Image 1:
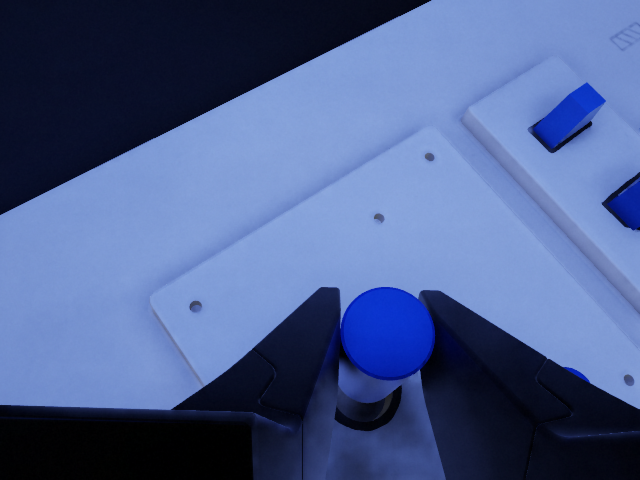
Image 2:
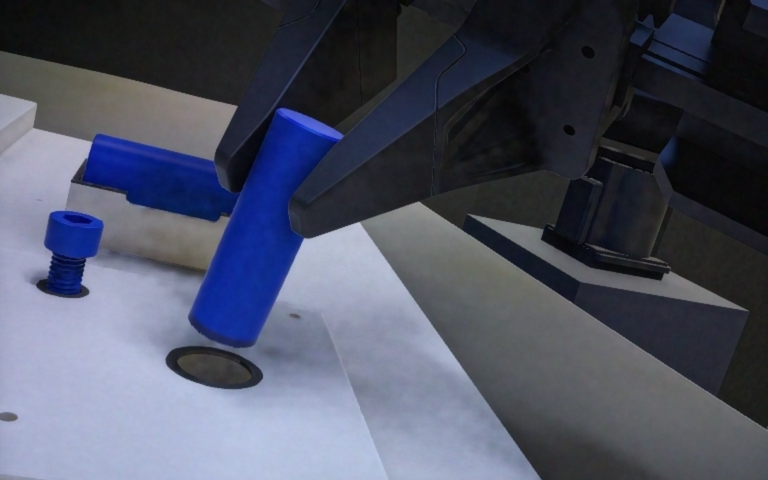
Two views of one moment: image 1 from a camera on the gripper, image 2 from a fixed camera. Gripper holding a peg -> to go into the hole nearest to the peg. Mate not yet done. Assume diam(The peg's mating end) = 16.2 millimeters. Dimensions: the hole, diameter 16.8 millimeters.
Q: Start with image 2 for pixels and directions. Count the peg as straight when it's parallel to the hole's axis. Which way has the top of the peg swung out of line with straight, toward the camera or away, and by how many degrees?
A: Toward the camera, 2°
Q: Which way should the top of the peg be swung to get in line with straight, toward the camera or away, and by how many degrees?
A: Away from the camera, 2°
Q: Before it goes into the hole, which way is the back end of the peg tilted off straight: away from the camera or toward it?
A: The back end is tilted 2° toward the camera.
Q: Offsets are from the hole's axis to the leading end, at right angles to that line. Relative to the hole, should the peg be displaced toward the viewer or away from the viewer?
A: Away from the viewer
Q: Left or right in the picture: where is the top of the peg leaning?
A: Right
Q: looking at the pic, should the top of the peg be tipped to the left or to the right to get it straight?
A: left
